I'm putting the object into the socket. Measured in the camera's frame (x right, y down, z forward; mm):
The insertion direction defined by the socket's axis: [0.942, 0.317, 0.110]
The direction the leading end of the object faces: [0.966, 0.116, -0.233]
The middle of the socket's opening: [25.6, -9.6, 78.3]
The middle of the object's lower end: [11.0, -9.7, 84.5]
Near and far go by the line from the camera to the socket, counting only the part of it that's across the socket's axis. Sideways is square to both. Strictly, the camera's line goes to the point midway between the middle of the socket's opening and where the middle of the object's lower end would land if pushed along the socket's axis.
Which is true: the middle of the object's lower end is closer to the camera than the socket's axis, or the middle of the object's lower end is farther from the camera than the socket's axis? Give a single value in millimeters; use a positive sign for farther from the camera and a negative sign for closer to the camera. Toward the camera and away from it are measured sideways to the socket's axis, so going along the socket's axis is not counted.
6.7
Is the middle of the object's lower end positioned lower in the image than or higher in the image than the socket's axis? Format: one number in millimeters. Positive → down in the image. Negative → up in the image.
5.9
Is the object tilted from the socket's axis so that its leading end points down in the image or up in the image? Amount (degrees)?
15 degrees up
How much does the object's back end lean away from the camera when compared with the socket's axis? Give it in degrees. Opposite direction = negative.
18
